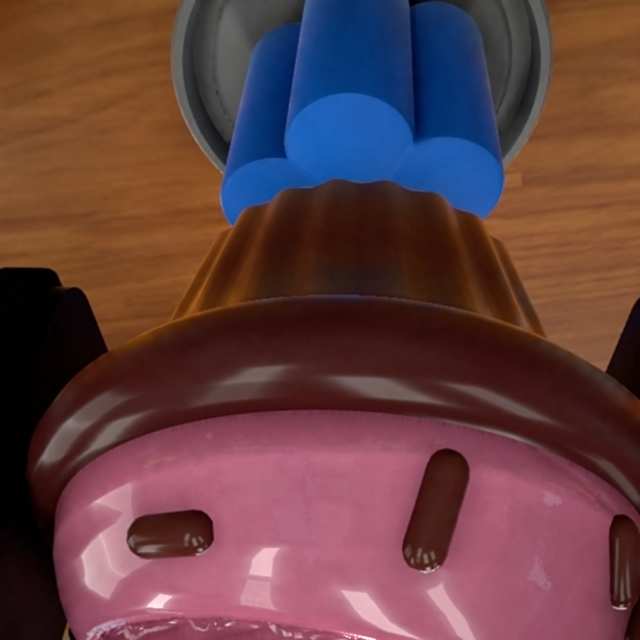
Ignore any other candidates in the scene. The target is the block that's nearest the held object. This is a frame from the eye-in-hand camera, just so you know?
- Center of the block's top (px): (361, 218)
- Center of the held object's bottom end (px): (358, 297)
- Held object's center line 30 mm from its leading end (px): (345, 574)
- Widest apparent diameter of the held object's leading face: 316 px
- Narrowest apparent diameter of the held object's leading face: 215 px
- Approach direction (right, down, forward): [0.06, -0.76, 0.65]
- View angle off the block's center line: 41 deg
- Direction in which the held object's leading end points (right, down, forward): [0.07, -0.76, 0.65]
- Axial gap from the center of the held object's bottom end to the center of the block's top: 23.1 mm
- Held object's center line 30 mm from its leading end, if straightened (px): (348, 574)
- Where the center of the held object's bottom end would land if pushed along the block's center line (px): (362, 162)
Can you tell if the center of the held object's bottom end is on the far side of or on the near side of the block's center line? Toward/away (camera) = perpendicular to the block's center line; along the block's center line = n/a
Near side
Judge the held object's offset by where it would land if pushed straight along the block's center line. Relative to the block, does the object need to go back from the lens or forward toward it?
Back from the lens, 9.4 mm.
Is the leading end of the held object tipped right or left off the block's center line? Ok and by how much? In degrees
0 deg
